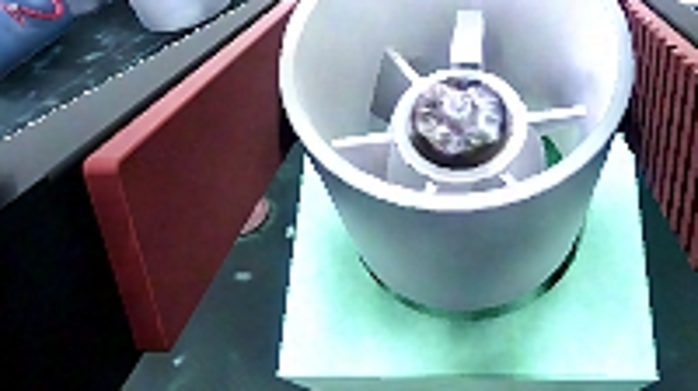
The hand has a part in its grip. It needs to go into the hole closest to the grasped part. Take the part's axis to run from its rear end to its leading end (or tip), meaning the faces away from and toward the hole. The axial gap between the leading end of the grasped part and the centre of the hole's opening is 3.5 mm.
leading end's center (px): (463, 193)
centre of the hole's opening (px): (467, 200)
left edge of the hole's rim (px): (348, 215)
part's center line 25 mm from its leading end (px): (460, 140)
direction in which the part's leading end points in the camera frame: [0.03, 0.47, 0.88]
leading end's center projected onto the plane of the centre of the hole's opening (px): (464, 199)
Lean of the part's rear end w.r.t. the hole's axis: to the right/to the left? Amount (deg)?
2 degrees right
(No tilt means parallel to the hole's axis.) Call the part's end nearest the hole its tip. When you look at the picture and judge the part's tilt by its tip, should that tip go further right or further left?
The tip should go further right.
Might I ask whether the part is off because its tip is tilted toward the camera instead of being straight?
Yes
